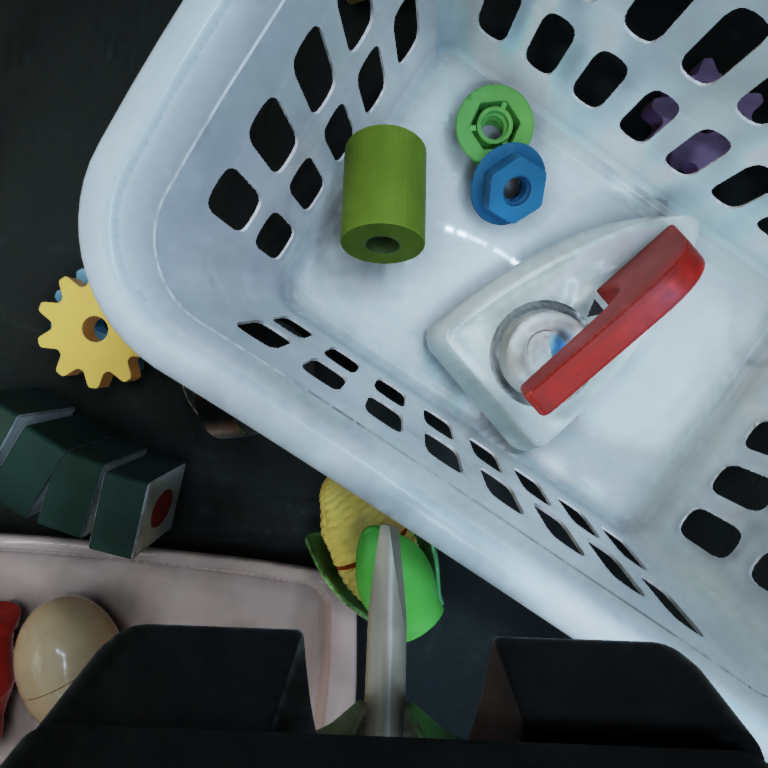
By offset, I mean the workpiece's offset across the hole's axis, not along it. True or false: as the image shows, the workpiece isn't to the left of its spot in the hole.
True
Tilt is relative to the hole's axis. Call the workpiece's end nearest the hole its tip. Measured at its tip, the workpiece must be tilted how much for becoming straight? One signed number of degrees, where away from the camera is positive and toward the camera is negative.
-12°
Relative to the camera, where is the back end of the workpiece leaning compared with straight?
Toward the camera
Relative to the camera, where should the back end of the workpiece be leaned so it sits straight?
Away from the camera
